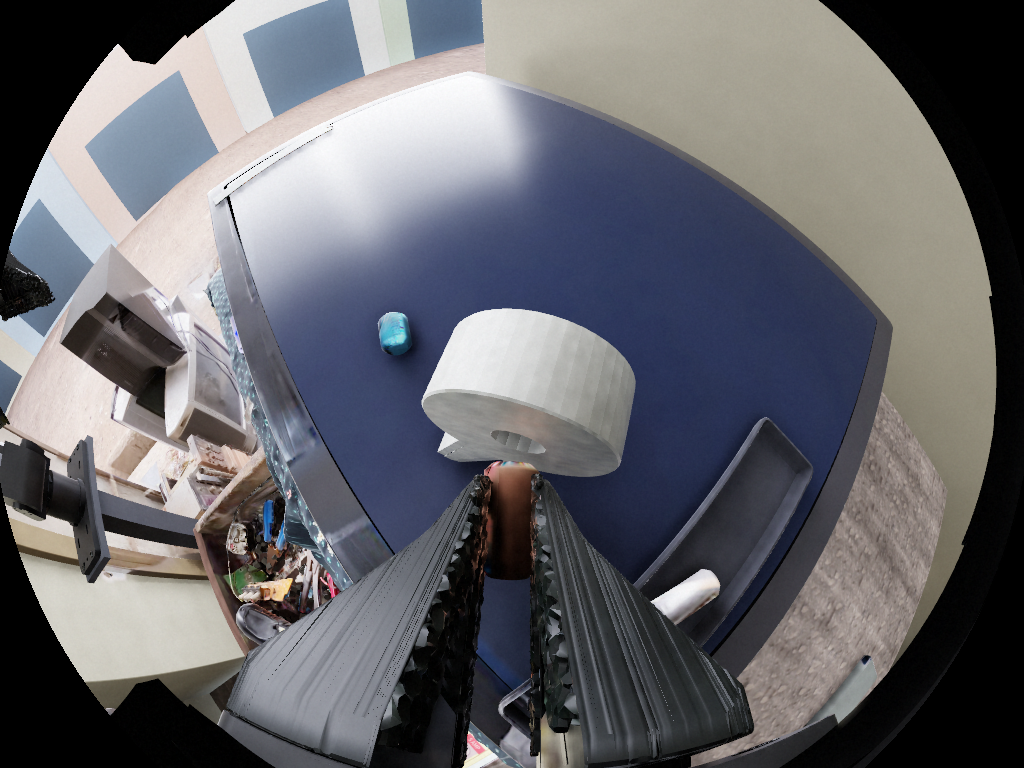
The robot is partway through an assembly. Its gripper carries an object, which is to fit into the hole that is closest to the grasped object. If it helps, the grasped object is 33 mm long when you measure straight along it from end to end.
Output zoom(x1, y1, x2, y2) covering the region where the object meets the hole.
zoom(350, 380, 590, 620)
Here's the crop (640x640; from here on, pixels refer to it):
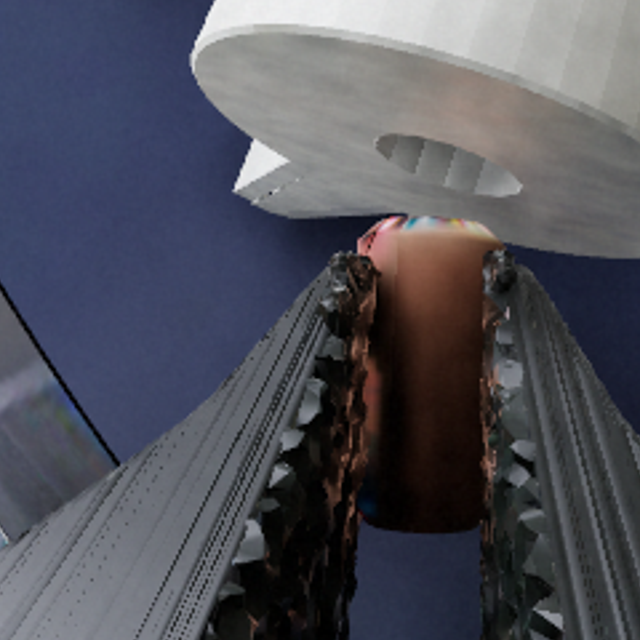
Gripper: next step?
Tilt the object's tail end 15 degrees left and 3 degrees towards the camera, pivoting on its leading end. Shift the object 0.5 mm left and 1.6 mm away from the camera. Then slide it straight in.
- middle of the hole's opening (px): [447, 166]
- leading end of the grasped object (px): [432, 224]
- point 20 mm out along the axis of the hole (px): [391, 334]
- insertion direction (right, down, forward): [0.30, -0.86, 0.41]
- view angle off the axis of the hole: 74 degrees
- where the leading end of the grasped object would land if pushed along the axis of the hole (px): [452, 164]
